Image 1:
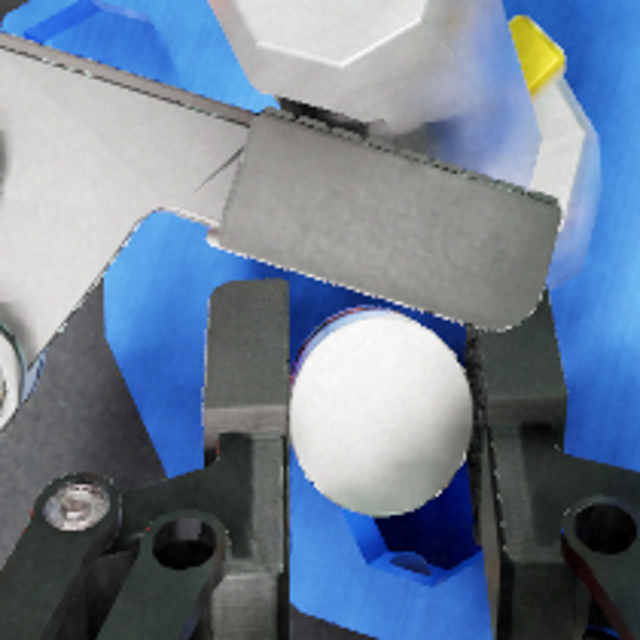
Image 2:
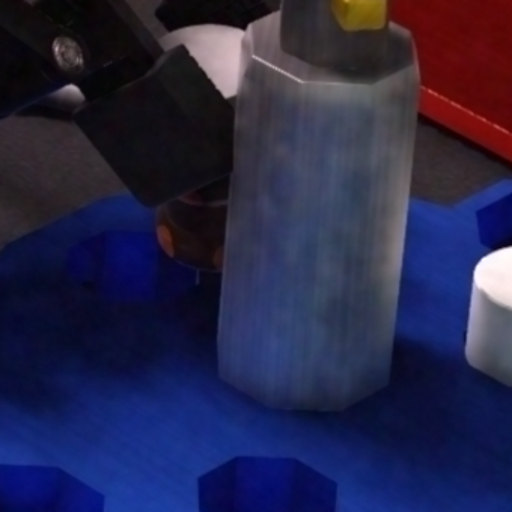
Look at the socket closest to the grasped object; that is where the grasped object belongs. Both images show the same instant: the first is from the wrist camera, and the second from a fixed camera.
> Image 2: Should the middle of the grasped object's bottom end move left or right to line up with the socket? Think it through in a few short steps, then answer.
Leading end at [221, 236], socket at [133, 266]
Gap along the axis ≈ 5.8 mm
Pushed straight in, it lands at [218, 271]
Its miss has a component of 85.0 px right
Scale that way ≈ 6.99 px/mm
Offset = 85.0 / 6.99 = 12.2 mm
Answer: Left
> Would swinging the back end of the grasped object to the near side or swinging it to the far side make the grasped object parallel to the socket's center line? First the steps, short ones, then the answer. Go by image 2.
If it were straight, the grasped object would be seen about 58° from end-on
It's seen about 51° from end-on
Its back end leans 58 - 51 = 7° to the near side, so its leading end points to the far side
Answer: Far side
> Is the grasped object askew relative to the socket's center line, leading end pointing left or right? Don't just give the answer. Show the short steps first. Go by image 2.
Leading end at [221, 236]
30 mm back along its center line: [203, 68]
If it were straight, that would be at [235, 53]
The difference has a component of 31.1 px left
At about 7.24 px/mm, that's 31.1 / 7.24 = 4.3 mm
Its back end leans asin(4.3 / 30) = 8° that way, so its leading end points right
Answer: Right
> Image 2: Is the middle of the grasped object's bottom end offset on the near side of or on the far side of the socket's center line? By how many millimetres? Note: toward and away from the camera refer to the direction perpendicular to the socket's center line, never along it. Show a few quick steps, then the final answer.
Leading end at [221, 236], socket at [133, 266]
Gap along the axis ≈ 5.8 mm
Pushed straight in, it lands at [218, 271]
Its miss has a component of 1.4 px to the far side
Scale that way ≈ 3.73 px/mm
Offset = 1.4 / 3.73 = 0.4 mm
Answer: 0.4 mm to the far side
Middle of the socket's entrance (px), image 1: [422, 489]
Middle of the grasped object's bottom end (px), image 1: [368, 388]
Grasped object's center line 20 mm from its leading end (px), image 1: [376, 404]
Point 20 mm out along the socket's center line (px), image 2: [141, 145]
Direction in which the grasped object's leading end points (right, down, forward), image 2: [0.07, 0.76, 0.65]
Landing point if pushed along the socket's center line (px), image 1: [374, 388]
